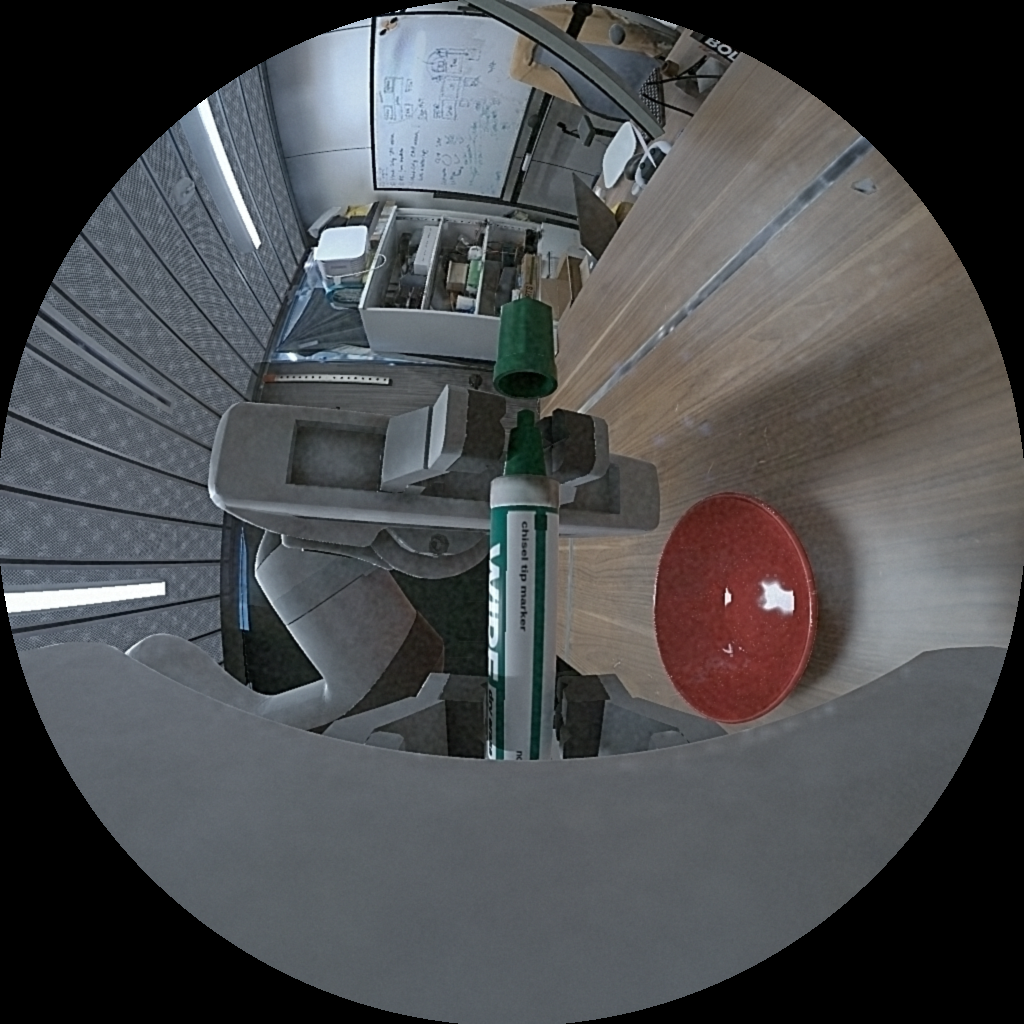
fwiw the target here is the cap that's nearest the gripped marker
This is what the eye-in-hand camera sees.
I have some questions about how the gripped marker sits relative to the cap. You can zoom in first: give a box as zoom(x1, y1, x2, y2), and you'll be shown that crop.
zoom(450, 370, 640, 560)
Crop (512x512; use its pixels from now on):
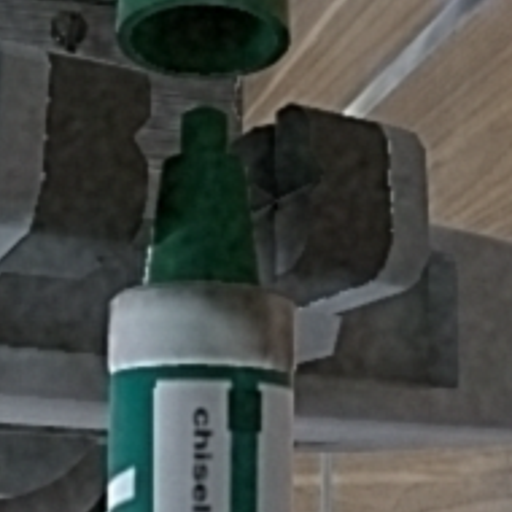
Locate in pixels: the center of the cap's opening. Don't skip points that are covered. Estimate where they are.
(203, 41)
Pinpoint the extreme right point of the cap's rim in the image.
(277, 43)
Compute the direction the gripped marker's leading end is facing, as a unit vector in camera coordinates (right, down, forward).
[0.02, -0.99, 0.12]
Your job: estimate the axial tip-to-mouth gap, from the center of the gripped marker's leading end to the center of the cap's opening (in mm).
8 mm
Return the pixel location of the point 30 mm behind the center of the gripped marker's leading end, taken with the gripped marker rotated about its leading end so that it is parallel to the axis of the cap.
(197, 409)
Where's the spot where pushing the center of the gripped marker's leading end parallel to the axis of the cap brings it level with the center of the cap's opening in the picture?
(205, 30)
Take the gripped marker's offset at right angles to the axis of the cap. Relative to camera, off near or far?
Near
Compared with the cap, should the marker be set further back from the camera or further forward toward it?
Further back
